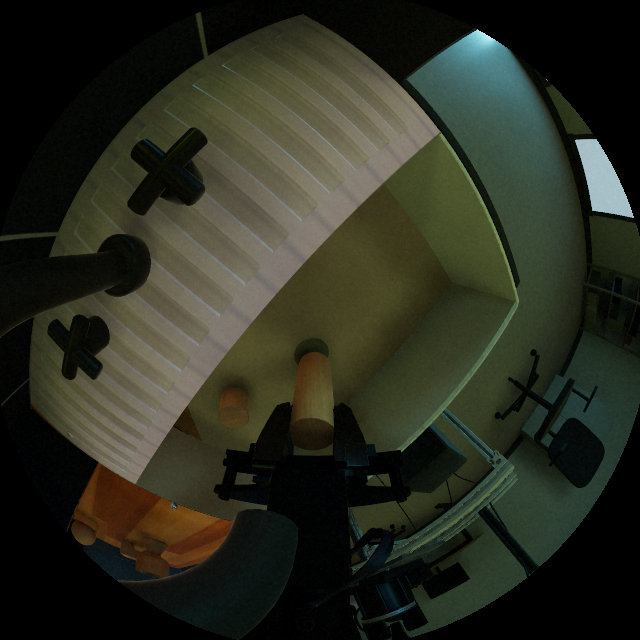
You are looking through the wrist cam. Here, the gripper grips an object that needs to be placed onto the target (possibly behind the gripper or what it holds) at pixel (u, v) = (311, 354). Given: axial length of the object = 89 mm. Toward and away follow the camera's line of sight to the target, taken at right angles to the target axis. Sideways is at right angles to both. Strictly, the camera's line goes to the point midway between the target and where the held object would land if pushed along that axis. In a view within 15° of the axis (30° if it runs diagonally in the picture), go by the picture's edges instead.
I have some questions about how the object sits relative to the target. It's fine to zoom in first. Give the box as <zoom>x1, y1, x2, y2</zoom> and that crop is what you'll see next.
<zoom>250, 310, 400, 460</zoom>
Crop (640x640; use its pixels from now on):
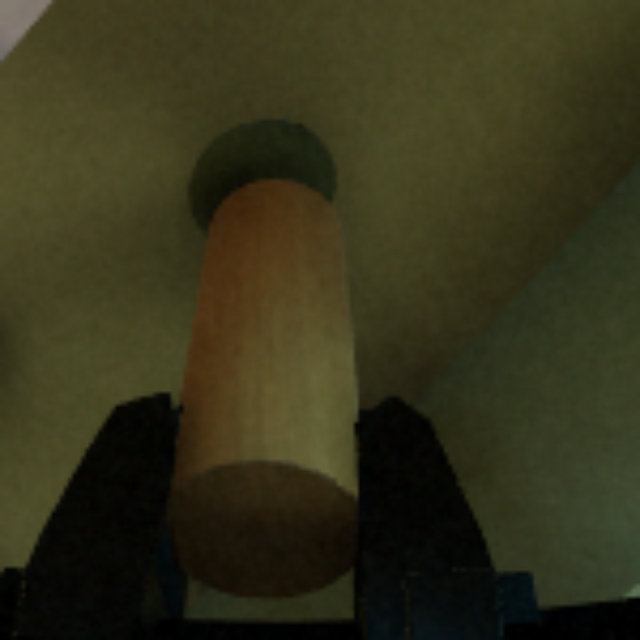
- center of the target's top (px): (264, 190)
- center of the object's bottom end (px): (275, 238)
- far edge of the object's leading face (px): (301, 291)
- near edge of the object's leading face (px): (249, 182)
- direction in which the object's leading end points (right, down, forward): [0.00, -0.29, 0.96]
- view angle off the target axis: 30 deg
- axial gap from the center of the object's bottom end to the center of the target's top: 10.8 mm
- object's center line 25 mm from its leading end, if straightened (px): (306, 300)
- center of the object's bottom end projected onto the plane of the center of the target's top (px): (264, 215)
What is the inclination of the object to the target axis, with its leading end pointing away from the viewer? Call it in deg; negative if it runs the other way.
7
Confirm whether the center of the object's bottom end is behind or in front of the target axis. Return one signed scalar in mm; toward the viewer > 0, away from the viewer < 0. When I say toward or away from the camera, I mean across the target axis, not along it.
-6.0
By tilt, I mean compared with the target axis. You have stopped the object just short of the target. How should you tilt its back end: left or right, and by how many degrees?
Right, 13°
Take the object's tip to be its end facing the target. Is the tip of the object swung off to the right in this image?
Yes.
